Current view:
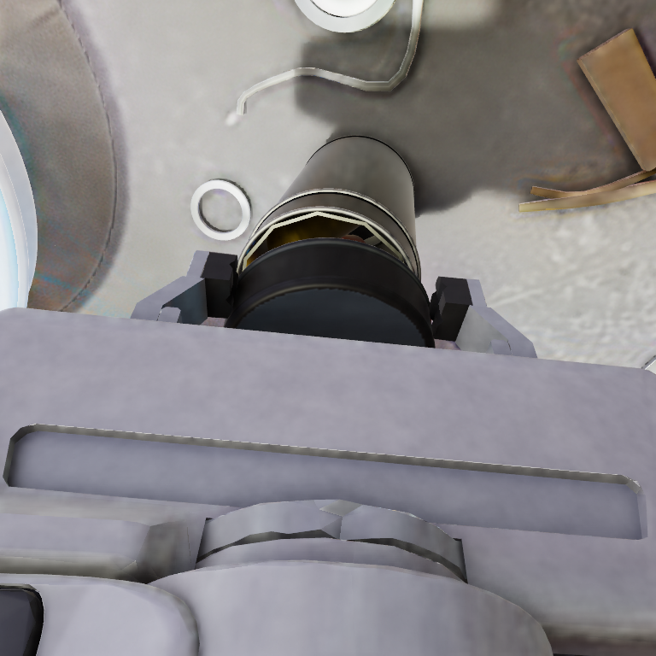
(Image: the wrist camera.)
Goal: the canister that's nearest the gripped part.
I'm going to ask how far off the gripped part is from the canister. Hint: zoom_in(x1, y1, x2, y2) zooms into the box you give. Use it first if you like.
zoom_in(170, 50, 570, 450)
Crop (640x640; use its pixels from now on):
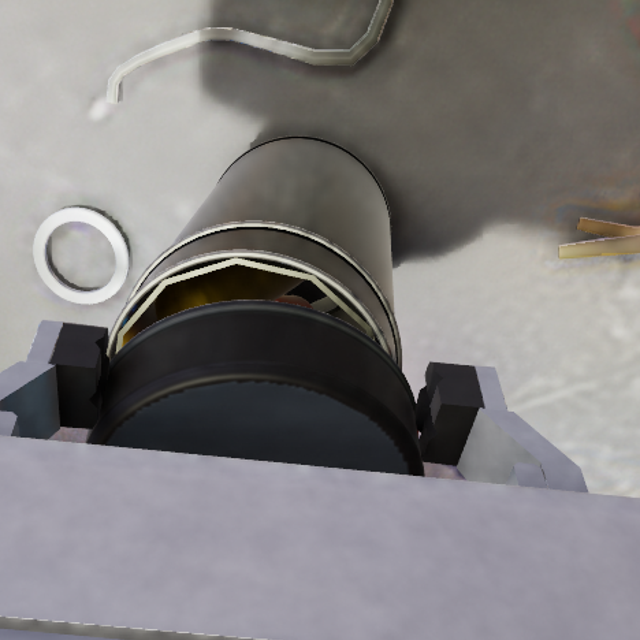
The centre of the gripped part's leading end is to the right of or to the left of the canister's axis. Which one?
Right
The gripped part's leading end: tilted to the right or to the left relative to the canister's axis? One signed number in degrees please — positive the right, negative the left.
-10
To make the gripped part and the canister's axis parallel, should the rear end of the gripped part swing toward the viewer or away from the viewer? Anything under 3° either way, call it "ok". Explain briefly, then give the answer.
Leading end at (253, 436)
10 mm back along its center line: (252, 463)
If it were straight, that would be at (248, 455)
The difference has a component of 7.6 px away from the viewer
At about 3.51 px/mm, that's 7.6 / 3.51 = 2.2 mm
Its rear end leans asin(2.2 / 10) = 13° that way, so its leading end points toward the viewer
Answer: Toward
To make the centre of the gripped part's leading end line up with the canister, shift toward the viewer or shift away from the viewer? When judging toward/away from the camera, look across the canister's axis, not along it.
Toward
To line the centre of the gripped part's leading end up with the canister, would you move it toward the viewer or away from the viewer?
Toward
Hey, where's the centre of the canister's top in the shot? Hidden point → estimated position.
(247, 398)
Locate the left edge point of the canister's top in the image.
(102, 354)
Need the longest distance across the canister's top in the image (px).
301 px
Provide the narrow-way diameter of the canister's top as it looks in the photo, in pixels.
268 px
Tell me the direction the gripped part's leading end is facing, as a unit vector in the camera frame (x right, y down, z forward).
[0.02, -0.69, 0.73]
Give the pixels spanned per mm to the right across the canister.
3.8
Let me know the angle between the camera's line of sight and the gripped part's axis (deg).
43°
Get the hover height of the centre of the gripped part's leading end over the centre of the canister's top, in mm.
12.8 mm
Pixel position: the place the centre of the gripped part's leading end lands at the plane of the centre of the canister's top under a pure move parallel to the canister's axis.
(259, 413)
